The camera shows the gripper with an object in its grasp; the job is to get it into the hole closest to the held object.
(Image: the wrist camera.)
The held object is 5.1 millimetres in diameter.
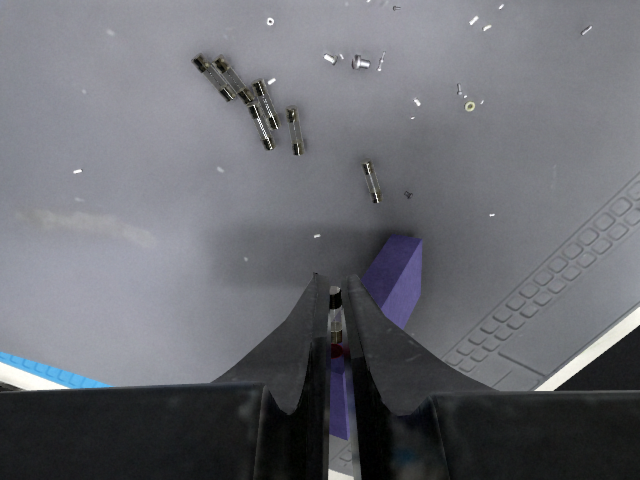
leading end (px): (336, 339)
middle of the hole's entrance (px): (332, 350)
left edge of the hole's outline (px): (322, 351)
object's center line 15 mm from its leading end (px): (333, 302)
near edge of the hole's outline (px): (333, 358)
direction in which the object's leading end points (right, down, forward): [0.08, 0.85, 0.51]
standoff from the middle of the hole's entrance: 7.9 mm

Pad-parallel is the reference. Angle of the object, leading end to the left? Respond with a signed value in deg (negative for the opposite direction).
-3

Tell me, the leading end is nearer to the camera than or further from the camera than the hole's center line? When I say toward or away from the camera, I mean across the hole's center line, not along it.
nearer

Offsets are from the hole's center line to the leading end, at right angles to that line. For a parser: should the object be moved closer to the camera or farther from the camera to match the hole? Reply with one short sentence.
It should be moved farther from the camera.

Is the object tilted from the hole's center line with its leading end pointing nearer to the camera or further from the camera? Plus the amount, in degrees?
0°
